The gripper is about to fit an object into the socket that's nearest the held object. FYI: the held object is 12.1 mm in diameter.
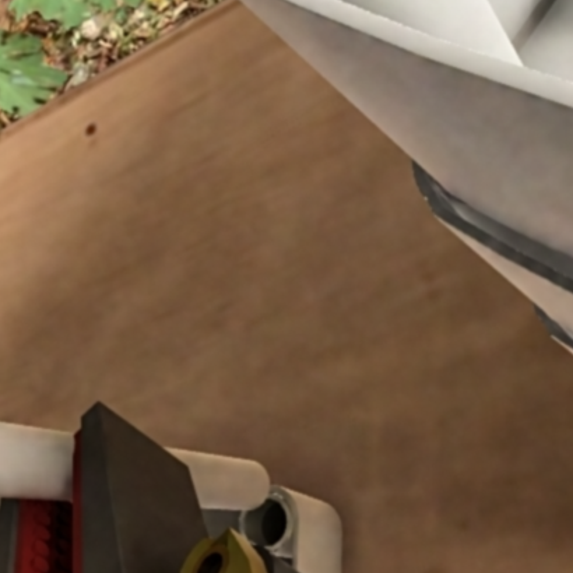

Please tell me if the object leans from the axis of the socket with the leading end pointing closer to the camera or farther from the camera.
Farther
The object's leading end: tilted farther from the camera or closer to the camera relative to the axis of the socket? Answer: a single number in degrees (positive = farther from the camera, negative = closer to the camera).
5
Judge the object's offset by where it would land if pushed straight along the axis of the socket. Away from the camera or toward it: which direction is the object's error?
Toward the camera.
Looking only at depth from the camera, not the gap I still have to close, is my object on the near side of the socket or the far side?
It's on the near side.
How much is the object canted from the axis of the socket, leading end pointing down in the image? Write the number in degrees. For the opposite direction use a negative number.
-4
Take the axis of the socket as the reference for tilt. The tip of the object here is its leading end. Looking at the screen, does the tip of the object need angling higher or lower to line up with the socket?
Lower
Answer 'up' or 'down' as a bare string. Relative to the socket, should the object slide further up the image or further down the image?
down
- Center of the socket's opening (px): (264, 522)
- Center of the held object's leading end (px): (248, 485)
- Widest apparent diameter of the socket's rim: 49 px
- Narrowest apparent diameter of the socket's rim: 41 px
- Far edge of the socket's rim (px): (244, 517)
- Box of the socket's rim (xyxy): [244, 498, 285, 546]
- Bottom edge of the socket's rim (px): (259, 546)
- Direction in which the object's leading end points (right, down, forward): [0.46, 0.19, 0.87]
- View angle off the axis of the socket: 30°
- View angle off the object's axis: 27°
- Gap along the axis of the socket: 14 mm
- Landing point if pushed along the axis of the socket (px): (275, 491)
